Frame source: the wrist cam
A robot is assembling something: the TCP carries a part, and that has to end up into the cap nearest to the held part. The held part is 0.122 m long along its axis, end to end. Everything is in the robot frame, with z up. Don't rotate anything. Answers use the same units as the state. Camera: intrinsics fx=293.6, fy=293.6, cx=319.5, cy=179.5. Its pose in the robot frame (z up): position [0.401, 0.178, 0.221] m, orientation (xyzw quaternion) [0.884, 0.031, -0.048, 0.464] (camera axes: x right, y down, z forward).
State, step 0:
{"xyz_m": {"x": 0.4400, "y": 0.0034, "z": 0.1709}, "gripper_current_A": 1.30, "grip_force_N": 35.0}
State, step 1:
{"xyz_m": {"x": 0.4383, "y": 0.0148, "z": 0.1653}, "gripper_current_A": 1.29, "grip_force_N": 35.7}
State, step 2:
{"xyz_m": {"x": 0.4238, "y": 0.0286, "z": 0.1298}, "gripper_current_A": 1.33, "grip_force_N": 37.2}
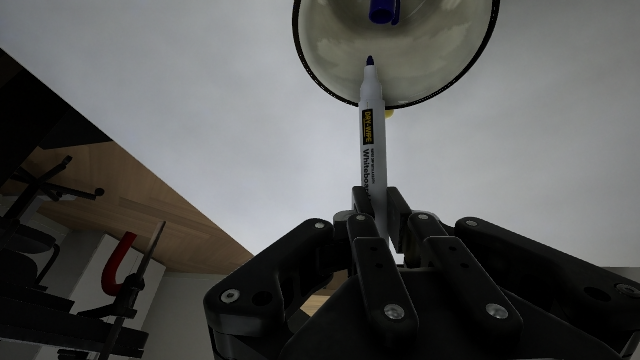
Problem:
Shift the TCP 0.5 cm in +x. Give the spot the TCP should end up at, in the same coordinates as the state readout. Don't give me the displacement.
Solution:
{"x": 0.4288, "y": 0.0286, "z": 0.1298}
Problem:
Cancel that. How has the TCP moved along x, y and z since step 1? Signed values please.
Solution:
{"x": -0.0145, "y": 0.0138, "z": -0.0355}
